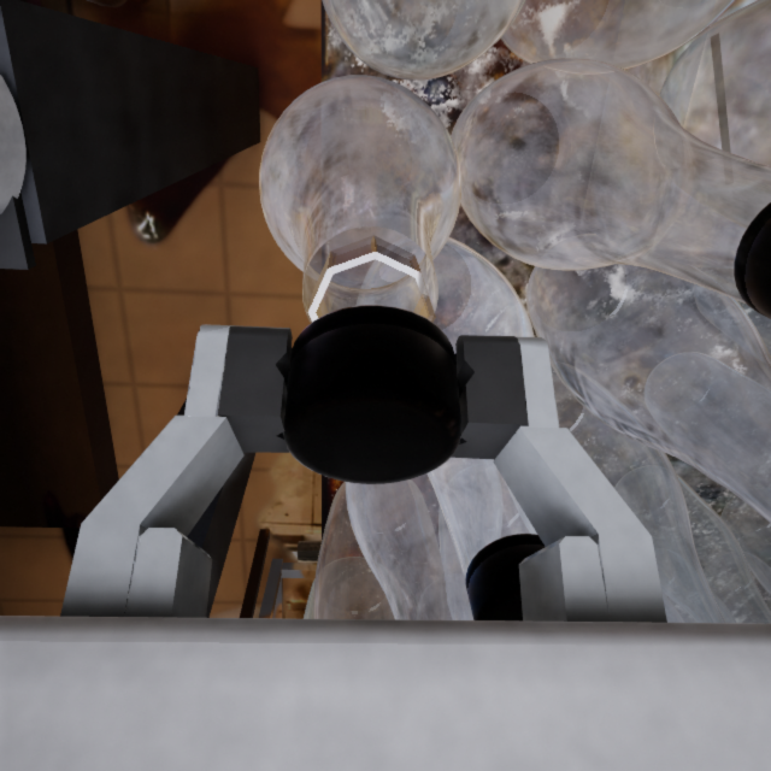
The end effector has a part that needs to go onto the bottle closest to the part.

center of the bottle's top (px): (372, 314)
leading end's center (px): (372, 363)
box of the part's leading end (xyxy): [291, 304, 454, 410]
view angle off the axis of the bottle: 19 degrees
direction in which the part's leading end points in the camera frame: [-0.01, -0.79, 0.62]
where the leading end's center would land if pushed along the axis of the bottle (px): (371, 343)
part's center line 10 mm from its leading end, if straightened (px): (374, 387)
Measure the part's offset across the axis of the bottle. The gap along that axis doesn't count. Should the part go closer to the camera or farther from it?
Closer
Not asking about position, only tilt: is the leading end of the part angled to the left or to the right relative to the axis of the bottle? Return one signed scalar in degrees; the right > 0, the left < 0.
3
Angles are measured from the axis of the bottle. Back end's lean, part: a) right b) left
b
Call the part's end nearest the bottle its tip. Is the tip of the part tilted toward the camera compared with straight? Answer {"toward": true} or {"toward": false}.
{"toward": true}
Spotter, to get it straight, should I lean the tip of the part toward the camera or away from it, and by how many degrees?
Away from the camera, 26°
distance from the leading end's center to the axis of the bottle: 6.1 mm
